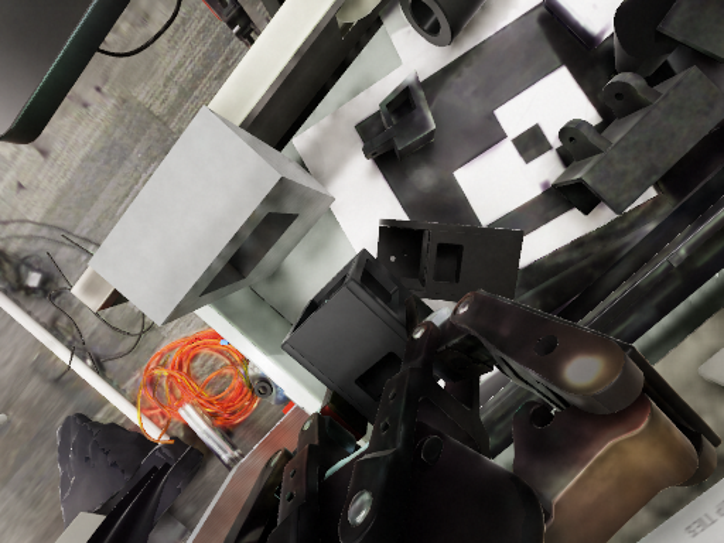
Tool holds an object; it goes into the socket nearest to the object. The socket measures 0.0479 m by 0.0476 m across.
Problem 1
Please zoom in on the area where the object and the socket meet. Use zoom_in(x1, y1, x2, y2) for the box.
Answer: zoom_in(200, 120, 550, 470)
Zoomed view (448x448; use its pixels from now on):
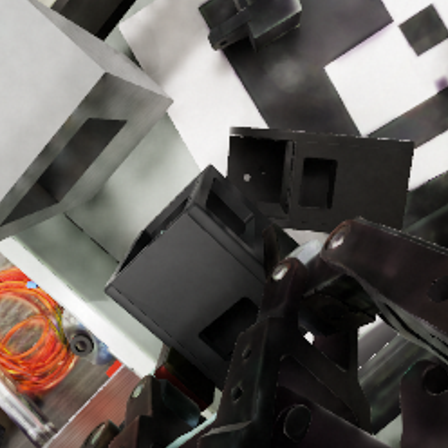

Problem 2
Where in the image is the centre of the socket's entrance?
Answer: (71, 167)

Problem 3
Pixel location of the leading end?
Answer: (160, 220)

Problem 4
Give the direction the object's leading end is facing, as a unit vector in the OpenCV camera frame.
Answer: [-0.72, -0.68, -0.15]

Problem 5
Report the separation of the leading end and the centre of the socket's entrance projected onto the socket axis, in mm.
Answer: 38.2 mm

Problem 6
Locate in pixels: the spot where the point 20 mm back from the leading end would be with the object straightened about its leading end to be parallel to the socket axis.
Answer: (202, 257)

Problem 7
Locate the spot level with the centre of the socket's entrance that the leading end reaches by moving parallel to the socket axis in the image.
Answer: (80, 148)

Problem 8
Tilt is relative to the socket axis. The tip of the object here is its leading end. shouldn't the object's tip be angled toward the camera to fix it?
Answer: no

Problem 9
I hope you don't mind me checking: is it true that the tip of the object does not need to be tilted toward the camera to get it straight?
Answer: Yes

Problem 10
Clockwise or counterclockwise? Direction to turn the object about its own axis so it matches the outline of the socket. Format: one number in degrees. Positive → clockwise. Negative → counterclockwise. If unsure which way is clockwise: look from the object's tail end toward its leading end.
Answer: +9

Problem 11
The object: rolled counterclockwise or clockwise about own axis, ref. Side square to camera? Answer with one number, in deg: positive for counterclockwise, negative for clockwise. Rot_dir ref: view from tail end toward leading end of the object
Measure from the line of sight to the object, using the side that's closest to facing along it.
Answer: +25

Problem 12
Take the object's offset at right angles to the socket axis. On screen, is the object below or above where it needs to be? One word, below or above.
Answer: above

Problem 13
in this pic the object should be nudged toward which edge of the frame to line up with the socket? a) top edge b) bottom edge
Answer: b

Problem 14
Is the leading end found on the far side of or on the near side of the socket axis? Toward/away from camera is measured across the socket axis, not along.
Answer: near side

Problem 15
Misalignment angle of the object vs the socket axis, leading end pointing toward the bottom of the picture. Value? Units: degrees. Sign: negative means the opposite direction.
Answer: 0
